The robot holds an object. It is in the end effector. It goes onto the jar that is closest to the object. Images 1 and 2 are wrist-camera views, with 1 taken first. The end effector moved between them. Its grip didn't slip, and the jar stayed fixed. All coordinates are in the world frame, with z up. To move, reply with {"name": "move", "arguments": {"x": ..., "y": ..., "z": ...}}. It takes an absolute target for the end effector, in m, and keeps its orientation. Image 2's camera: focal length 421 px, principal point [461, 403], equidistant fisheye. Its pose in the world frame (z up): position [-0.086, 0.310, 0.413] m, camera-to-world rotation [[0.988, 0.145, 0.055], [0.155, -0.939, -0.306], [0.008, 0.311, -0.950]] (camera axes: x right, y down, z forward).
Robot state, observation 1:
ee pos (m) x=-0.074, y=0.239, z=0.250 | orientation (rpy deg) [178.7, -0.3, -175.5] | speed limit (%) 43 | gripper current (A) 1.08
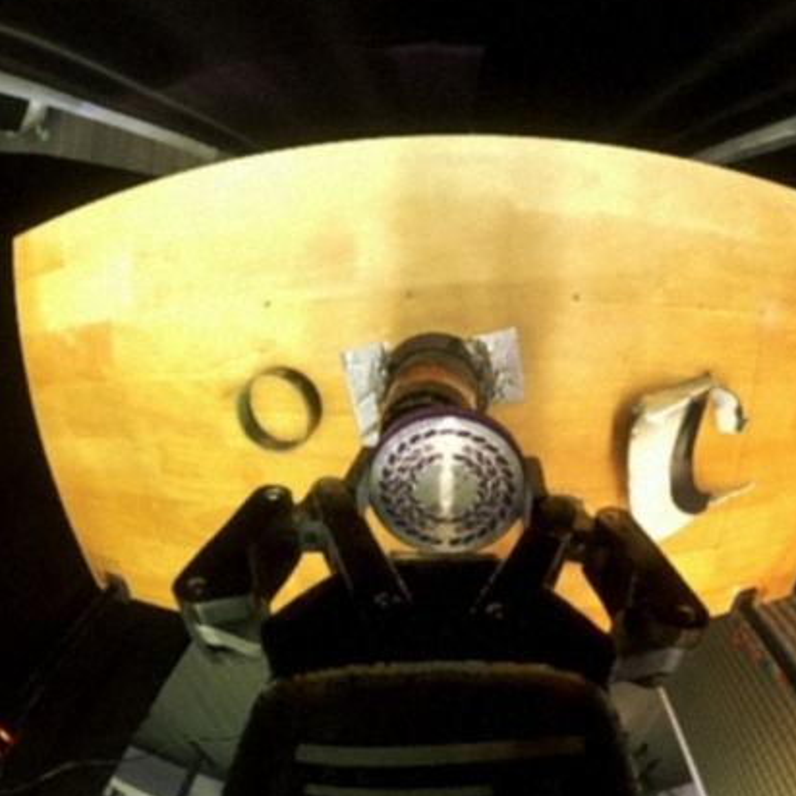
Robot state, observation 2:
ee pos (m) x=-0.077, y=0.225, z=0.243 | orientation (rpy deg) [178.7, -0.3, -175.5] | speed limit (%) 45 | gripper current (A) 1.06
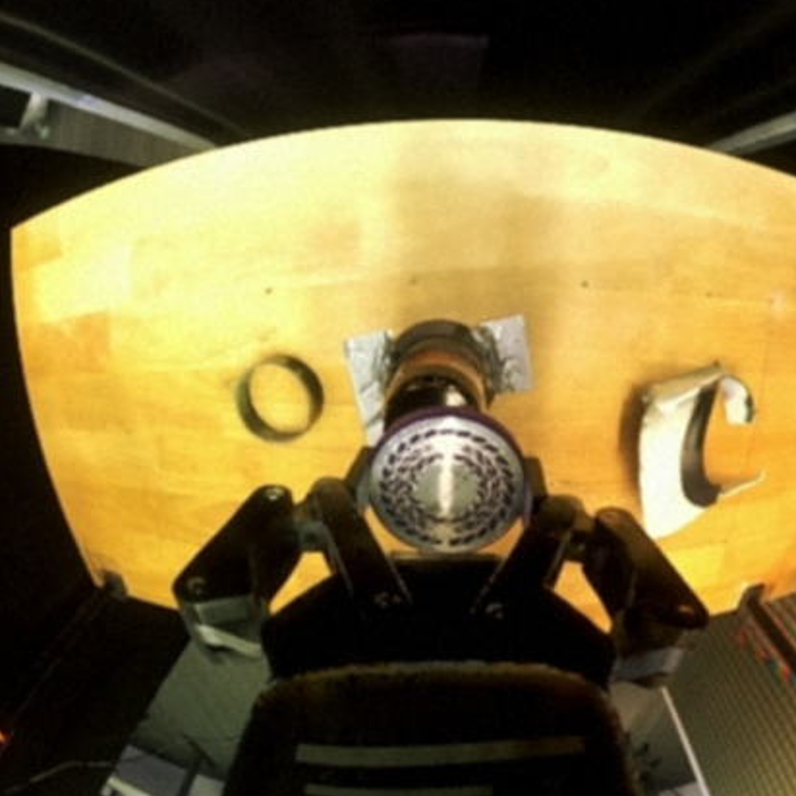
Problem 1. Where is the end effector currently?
x=-0.077, y=0.225, z=0.243
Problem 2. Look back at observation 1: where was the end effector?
x=-0.074, y=0.239, z=0.250
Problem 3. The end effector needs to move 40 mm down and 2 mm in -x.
{"name": "move", "arguments": {"x": -0.079, "y": 0.225, "z": 0.203}}
